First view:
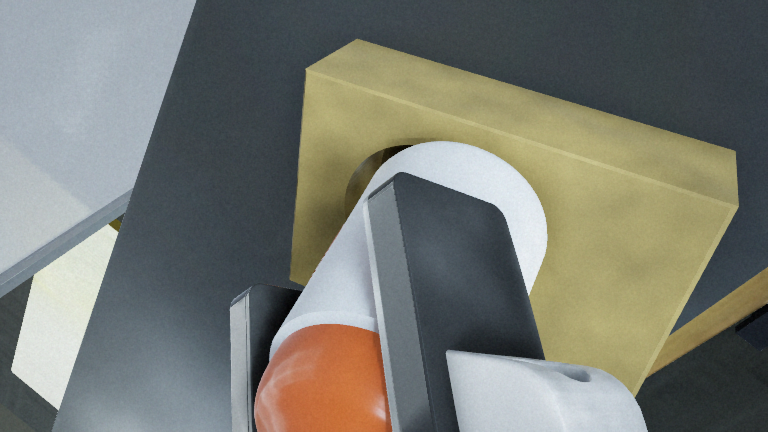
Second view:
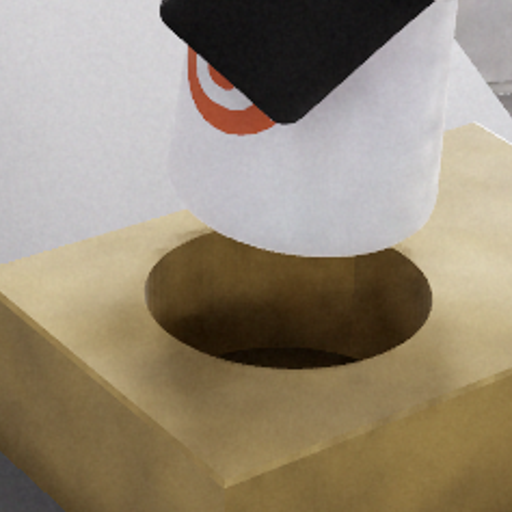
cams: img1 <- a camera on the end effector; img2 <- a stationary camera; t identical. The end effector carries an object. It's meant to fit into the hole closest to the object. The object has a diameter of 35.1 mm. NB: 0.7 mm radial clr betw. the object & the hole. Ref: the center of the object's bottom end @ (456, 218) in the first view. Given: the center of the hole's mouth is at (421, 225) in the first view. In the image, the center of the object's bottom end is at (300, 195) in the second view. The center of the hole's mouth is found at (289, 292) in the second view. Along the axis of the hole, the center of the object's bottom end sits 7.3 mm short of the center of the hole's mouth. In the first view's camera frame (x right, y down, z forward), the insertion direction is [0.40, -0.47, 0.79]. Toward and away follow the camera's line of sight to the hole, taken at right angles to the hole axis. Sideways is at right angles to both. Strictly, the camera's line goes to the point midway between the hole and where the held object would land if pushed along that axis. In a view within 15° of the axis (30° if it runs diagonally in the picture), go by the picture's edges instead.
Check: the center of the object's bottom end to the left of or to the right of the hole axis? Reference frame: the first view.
Right

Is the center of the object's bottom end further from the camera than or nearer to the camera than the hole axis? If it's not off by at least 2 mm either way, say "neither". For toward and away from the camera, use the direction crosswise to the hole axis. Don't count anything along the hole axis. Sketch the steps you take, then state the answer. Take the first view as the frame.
The first view: leading end at (456, 218), hole at (421, 225)
The second view: leading end at (300, 195), hole at (289, 292)
Let g be the gap along the axis, d the offset away from the first view's camera, and s the offset to the right in the first view
s ≈ 4.9 mm
In the first view it looks -4.9 mm out along the axis: 0.6 g + 0.8 d - 0.02 s = -4.9
In the second view it looks 12.6 mm out along the axis: 0.86 g - 0.49 d + 0.16 s = 12.6
Solving: g = 7.2 mm, d = -11.4 mm
Answer: Nearer

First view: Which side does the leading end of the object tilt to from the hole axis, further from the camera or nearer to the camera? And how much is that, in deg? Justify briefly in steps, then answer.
If it were straight, the object would be seen about 35° from end-on
It's seen about 37° from end-on
Its rear end leans 37 - 35 = 2° further from the camera, so its leading end points nearer to the camera
Answer: 2° nearer

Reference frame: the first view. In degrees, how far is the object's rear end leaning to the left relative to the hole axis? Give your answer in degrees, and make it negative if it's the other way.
-5
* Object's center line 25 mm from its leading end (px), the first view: (414, 302)
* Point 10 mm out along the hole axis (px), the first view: (403, 249)
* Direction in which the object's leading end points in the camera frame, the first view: [0.35, -0.54, 0.76]
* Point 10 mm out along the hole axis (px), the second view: (291, 223)
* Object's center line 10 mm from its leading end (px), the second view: (309, 128)
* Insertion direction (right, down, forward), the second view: [-0.10, 0.85, 0.52]
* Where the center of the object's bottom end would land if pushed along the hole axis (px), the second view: (299, 244)
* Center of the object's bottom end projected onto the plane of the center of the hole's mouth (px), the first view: (467, 201)

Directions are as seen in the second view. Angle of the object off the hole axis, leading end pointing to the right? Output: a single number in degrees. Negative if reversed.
-5

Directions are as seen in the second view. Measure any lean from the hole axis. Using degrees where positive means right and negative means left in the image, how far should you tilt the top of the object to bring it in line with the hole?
-5°
